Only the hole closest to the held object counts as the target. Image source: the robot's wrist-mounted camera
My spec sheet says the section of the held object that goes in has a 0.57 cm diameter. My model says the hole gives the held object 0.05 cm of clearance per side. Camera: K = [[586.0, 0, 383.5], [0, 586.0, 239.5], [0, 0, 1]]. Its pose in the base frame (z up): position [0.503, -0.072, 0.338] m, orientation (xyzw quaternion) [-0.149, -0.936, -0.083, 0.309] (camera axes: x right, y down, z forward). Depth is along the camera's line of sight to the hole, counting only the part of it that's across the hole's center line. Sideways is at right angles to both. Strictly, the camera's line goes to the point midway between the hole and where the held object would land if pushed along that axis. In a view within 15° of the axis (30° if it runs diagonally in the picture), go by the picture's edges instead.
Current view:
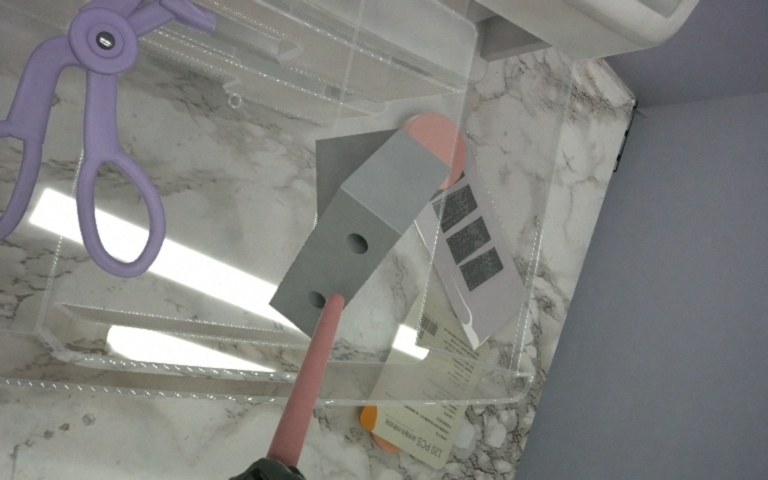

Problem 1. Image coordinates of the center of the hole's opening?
(357, 243)
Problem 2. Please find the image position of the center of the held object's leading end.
(336, 298)
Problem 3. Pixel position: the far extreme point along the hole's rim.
(351, 250)
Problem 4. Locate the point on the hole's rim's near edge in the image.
(362, 236)
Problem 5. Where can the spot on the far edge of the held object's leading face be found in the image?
(332, 302)
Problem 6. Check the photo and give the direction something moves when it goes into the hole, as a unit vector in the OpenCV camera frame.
[0.42, -0.52, 0.75]
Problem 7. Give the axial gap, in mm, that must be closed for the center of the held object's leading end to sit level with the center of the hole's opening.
12.7 mm
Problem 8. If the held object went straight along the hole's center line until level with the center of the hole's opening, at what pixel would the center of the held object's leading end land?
(358, 271)
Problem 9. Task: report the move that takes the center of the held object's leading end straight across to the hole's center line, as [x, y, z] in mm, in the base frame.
[0.5, -8.8, 3.8]
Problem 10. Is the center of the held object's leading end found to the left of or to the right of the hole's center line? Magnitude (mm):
Right, 5.2 mm
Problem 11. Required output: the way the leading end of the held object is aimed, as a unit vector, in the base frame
[-0.76, -0.36, -0.54]
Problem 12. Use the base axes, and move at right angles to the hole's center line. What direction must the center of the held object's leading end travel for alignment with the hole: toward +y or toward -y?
-y
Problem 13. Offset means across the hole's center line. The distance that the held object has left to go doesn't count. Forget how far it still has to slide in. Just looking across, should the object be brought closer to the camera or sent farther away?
closer
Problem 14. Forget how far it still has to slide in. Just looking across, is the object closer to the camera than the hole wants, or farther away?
farther away
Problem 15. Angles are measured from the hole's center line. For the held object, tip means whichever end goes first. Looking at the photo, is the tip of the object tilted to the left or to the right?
To the left.
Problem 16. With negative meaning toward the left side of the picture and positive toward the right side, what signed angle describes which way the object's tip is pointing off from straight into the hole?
-15°
